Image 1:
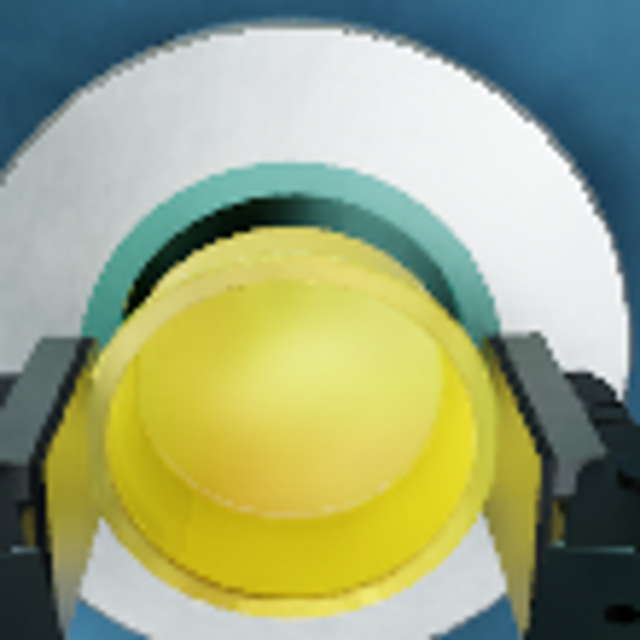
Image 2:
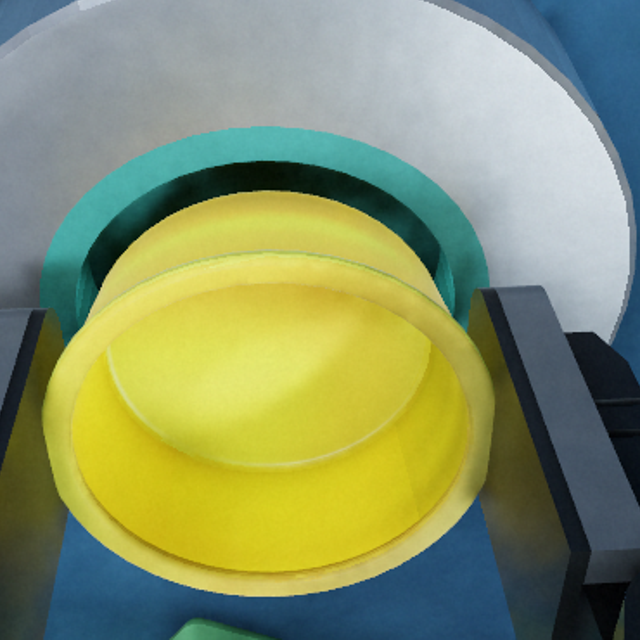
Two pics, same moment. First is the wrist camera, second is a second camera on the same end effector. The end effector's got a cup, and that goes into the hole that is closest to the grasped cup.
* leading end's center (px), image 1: [290, 381]
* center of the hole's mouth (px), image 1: [291, 370]
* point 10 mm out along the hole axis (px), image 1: [292, 395]
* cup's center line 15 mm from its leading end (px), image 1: [290, 437]
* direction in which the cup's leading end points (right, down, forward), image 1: [-0.01, -0.15, 0.99]
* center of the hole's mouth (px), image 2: [265, 318]
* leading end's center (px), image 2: [268, 340]
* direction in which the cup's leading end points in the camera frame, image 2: [-0.02, -0.56, 0.83]
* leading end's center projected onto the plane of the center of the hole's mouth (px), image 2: [267, 317]
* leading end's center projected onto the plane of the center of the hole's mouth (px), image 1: [289, 371]

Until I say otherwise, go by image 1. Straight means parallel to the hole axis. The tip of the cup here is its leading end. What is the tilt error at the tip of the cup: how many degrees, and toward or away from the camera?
7.4° toward the camera

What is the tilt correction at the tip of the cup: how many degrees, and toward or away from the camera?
7.4° away from the camera

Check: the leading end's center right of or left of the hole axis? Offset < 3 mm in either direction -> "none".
none

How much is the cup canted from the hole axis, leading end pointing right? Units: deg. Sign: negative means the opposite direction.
+0.4
